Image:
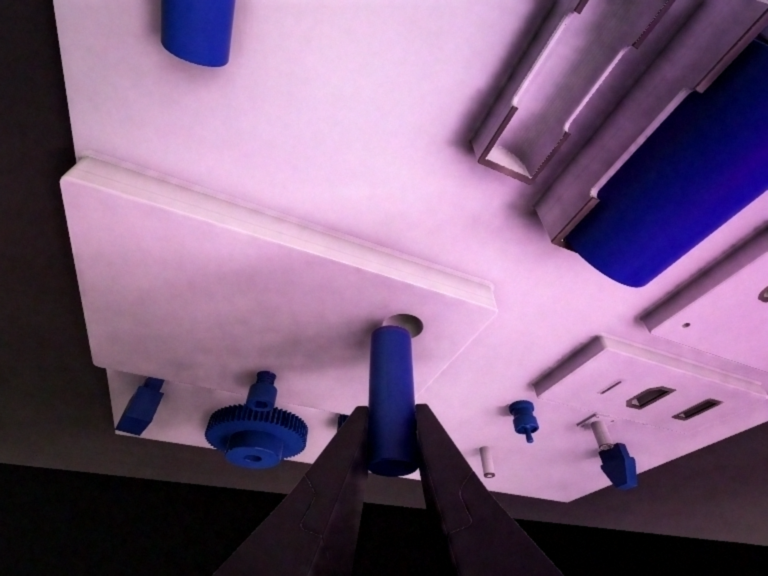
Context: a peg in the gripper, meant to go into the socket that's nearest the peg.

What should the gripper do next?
Move the peg 4.8 mm right and 2.8 mm away from the camera. Then slide it straight in.
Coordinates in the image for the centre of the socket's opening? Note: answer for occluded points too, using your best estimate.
[402, 327]
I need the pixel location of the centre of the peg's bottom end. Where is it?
[390, 336]
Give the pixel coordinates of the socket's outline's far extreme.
[402, 340]
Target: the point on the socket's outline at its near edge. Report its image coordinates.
[402, 314]
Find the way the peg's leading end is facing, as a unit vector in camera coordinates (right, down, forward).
[0.00, -0.73, 0.68]
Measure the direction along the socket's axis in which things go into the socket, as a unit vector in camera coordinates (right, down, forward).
[0.00, -0.71, 0.70]
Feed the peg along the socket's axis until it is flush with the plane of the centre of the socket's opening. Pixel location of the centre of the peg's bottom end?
[390, 323]
